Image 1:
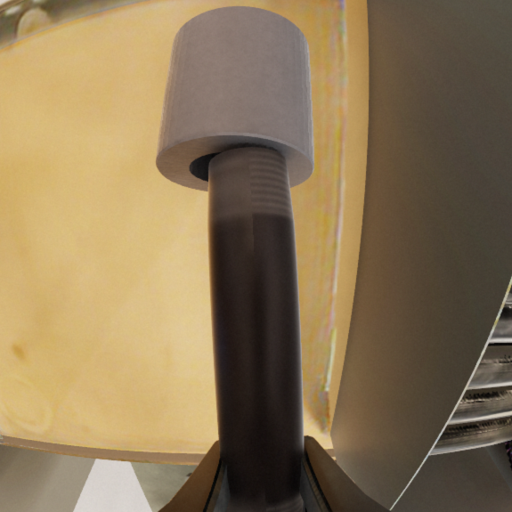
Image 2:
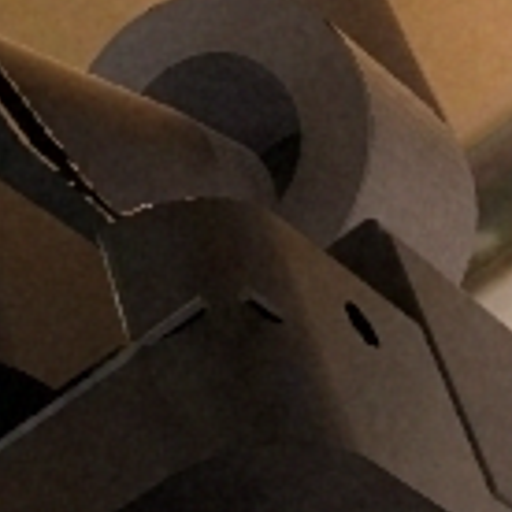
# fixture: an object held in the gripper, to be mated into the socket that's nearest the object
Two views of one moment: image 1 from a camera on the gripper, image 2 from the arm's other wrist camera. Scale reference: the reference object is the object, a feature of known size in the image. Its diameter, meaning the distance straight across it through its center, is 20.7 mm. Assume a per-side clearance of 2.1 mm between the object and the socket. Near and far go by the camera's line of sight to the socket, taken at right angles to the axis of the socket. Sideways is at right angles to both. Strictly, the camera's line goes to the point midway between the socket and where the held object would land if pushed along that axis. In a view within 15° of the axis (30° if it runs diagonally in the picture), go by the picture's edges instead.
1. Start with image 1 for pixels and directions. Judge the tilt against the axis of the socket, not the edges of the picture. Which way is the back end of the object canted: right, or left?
It's canted right.
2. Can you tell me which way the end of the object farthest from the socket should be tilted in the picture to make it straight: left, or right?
Left
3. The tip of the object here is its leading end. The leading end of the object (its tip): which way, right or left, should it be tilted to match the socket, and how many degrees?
Right, 4°
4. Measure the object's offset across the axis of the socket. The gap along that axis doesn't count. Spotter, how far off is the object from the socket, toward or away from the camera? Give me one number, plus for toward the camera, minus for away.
+8.4 mm
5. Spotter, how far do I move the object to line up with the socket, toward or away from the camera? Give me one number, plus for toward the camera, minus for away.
-8.4 mm
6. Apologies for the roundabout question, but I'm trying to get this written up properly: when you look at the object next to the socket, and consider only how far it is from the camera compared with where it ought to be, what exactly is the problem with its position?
It's too close to the camera
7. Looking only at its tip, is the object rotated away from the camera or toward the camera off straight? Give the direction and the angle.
Away from the camera, 2°
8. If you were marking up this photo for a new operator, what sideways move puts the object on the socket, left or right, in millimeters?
Left, 3.3 mm
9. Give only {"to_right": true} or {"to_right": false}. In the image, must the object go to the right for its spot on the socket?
{"to_right": false}
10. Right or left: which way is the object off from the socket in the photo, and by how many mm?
Right, 3.3 mm
